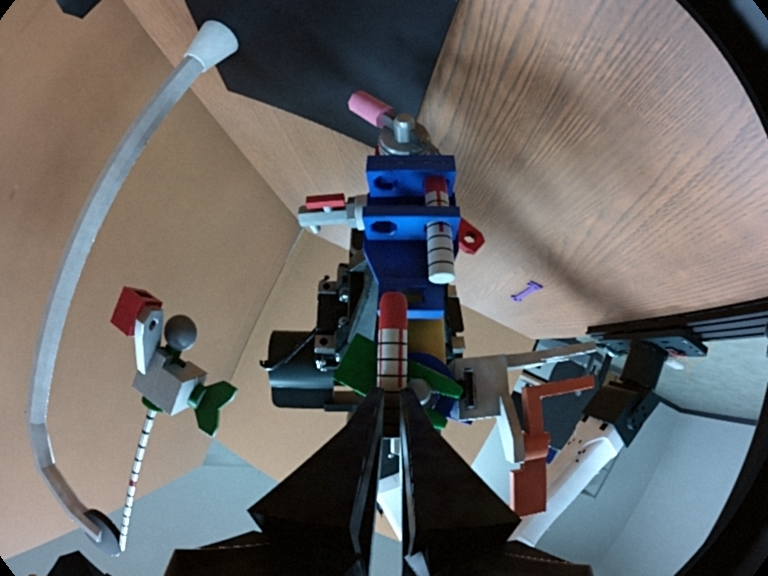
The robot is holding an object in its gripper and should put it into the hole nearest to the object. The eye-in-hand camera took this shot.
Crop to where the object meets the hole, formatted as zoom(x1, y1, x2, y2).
zoom(200, 80, 500, 380)
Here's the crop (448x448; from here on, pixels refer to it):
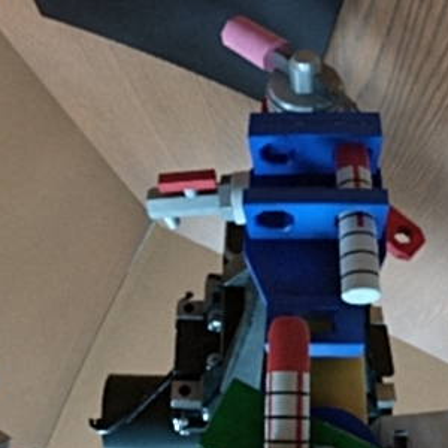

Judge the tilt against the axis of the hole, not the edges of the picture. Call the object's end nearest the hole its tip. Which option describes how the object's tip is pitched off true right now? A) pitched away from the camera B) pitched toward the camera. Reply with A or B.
B

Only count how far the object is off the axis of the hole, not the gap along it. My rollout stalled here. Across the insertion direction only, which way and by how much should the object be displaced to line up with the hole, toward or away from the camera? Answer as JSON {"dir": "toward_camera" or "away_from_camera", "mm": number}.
{"dir": "away_from_camera", "mm": 4}

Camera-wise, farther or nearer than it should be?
Nearer
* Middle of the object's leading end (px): (289, 319)
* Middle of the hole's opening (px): (275, 221)
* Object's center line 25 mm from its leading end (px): (287, 434)
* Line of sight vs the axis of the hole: 60°
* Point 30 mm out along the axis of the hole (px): (272, 337)
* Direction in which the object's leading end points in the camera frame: [0.02, -0.97, 0.26]

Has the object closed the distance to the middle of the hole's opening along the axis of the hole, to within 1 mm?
No
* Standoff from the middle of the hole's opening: 27 mm
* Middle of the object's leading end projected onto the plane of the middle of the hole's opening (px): (290, 212)
